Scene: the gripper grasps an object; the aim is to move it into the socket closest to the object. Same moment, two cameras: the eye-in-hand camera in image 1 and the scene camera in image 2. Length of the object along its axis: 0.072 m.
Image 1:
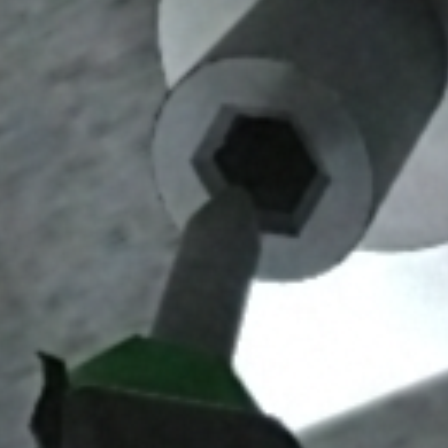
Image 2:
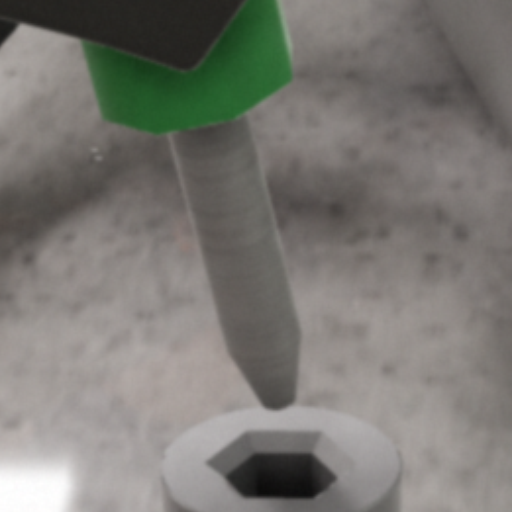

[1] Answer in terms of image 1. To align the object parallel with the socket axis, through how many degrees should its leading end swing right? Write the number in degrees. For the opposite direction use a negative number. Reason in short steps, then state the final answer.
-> Leading end at (234,198)
20 mm back along its center line: (194,335)
If it were straight, that would be at (156,299)
The difference has a component of 37.2 px right
At about 12.03 px/mm, that's 37.2 / 12.03 = 3.1 mm
Its tail end leans asin(3.1 / 20) = 9° that way, so its leading end points left
=> 9
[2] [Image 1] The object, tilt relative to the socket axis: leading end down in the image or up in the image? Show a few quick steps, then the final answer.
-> Leading end at (234,198)
20 mm back along its center line: (194,335)
If it were straight, that would be at (156,299)
The difference has a component of 30.9 px down in the image
At about 12.06 px/mm, that's 30.9 / 12.06 = 2.6 mm
Its tail end leans asin(2.6 / 20) = 7° that way, so its leading end points up in the image
=> up
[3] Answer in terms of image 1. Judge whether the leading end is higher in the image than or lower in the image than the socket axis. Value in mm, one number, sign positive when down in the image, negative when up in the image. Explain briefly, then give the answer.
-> Leading end at (234,198), socket at (260,170)
Gap along the axis ≈ 5.9 mm
Pushed straight in, it lands at (254,173)
Its miss has a component of 3.8 px down in the image
Scale that way ≈ 10.4 px/mm
Offset = 3.8 / 10.4 = 0.4 mm
=> 0.4
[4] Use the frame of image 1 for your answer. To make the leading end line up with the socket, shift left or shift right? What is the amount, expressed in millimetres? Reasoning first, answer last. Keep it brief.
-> Leading end at (234,198), socket at (260,170)
Gap along the axis ≈ 5.9 mm
Pushed straight in, it lands at (254,173)
Its miss has a component of 6.4 px left
Scale that way ≈ 10.42 px/mm
Offset = 6.4 / 10.42 = 0.6 mm
=> right, 0.6 mm
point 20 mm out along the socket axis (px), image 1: (188,264)
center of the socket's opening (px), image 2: (280,463)
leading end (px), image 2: (279,402)
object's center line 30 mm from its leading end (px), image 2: (203,106)
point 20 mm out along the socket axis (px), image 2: (276,265)
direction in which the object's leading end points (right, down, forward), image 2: [0.24, 0.78, 0.57]
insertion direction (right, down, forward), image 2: [0.04, 0.83, 0.55]
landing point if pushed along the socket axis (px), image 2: (281,459)
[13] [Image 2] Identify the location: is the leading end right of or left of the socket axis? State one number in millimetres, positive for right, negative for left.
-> 0.1
